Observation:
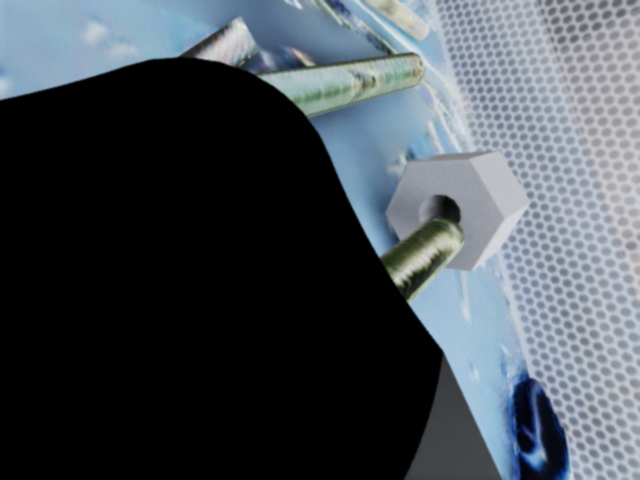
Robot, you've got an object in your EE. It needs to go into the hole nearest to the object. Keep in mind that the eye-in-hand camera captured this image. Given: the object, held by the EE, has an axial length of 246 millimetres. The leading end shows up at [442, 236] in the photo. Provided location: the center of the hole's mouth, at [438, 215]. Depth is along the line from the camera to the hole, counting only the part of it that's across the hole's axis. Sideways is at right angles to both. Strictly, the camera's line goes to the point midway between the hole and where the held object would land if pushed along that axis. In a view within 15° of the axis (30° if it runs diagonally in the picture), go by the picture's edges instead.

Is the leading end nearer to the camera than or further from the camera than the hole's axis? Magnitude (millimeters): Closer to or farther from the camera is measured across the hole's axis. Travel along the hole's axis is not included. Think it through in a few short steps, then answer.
Leading end at [442, 236], hole at [438, 215]
Gap along the axis ≈ 26.9 mm
Pushed straight in, it lands at [460, 226]
Its miss has a component of 14.1 px nearer to the camera
Scale that way ≈ 1.5 px/mm
Offset = 14.1 / 1.5 = 9.4 mm
=> Nearer, 9.4 mm
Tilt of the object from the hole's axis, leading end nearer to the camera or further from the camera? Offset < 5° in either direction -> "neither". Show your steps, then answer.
If it were straight, the object would be seen about 28° from end-on
It's seen about 28° from end-on
Its tail end leans 28 - 28 = 0°
=> neither
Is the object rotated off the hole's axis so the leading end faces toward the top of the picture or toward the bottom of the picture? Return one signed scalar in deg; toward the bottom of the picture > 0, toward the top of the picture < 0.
-6
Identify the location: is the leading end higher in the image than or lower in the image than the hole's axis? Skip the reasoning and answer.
Lower
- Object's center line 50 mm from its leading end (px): [404, 270]
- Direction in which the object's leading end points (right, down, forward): [0.58, -0.33, 0.75]
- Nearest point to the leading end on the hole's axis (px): [419, 224]
